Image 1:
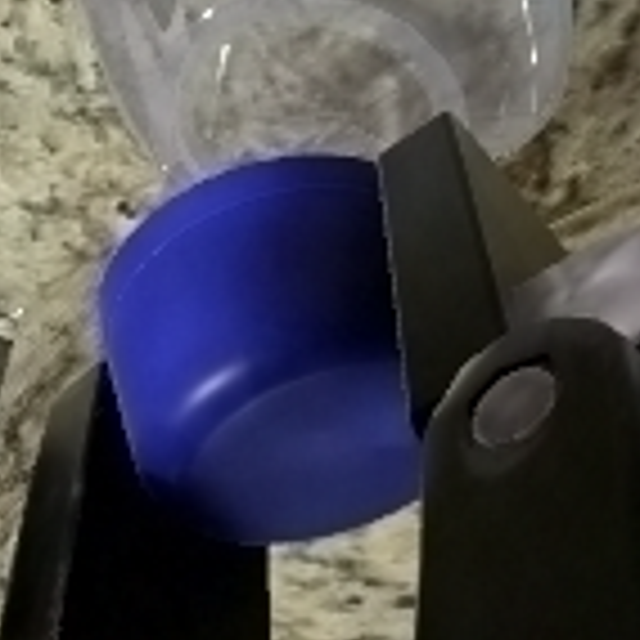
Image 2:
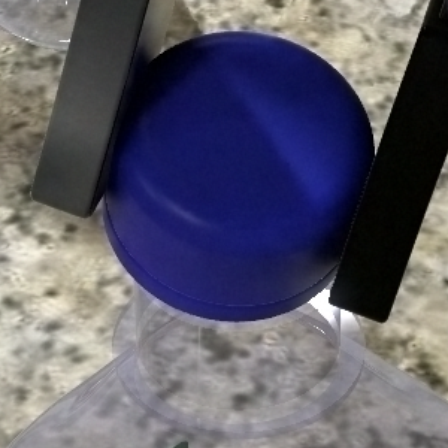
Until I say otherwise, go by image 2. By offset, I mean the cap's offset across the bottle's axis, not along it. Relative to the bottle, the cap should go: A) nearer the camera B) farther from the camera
A
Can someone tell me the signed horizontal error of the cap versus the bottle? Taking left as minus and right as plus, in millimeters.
-1 mm
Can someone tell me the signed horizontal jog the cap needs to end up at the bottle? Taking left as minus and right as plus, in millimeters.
+1 mm
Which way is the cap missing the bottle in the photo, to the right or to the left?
It's missing it to the left.
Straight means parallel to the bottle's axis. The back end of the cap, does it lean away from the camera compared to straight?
No
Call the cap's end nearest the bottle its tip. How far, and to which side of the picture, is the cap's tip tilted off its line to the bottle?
8° to the left
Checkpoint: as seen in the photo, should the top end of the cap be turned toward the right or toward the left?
left
